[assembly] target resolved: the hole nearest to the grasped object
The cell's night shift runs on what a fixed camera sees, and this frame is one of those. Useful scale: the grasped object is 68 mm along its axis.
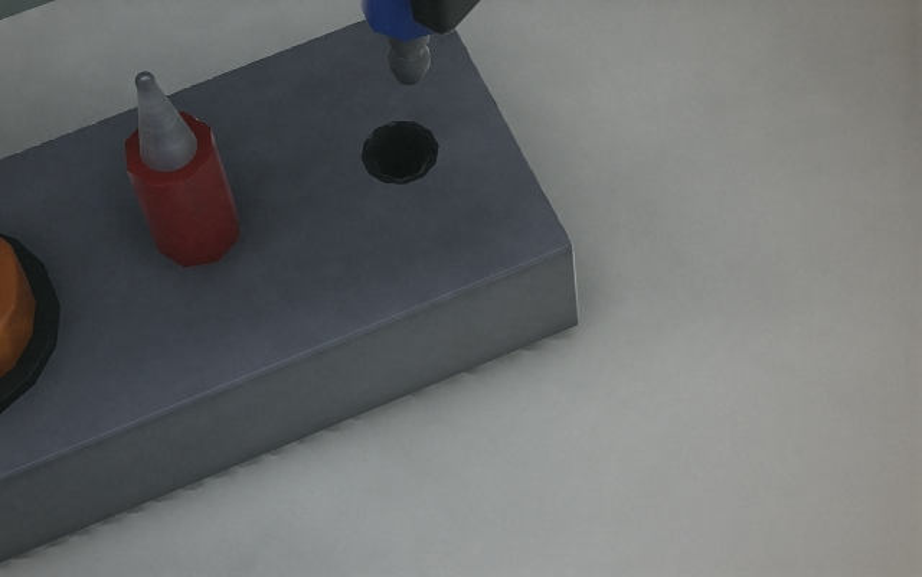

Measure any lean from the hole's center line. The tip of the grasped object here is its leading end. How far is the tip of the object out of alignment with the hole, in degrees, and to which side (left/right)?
6 degrees, left
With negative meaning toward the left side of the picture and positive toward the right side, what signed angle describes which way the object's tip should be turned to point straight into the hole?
+6°
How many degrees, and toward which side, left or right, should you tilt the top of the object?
6 degrees, left
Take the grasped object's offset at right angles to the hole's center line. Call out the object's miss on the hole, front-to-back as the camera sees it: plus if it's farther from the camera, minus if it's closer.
+3.9 mm
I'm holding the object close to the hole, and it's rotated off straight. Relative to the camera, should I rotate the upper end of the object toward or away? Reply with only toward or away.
toward
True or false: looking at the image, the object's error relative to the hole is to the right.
True
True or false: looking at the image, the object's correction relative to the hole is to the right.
False
